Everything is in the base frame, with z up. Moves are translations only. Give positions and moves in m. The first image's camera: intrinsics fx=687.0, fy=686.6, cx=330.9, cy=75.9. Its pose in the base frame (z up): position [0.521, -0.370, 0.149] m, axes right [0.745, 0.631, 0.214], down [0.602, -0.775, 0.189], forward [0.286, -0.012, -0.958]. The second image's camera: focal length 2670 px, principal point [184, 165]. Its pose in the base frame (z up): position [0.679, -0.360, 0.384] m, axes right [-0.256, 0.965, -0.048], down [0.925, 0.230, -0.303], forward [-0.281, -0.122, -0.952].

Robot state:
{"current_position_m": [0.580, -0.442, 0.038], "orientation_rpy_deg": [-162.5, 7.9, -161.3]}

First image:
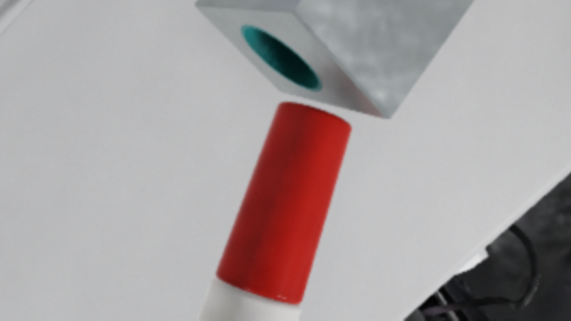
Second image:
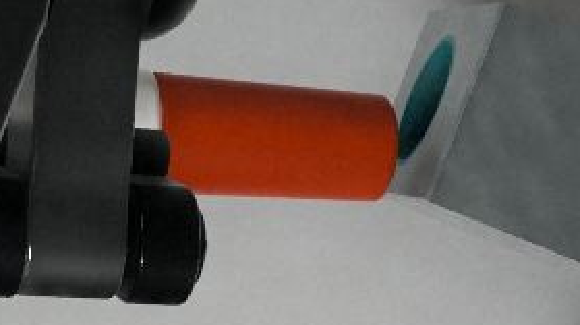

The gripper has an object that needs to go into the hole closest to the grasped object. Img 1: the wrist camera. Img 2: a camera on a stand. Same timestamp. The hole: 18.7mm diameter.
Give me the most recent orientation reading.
[-162.5, 7.9, -161.3]
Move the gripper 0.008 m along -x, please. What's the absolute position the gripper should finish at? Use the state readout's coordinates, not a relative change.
[0.572, -0.442, 0.038]
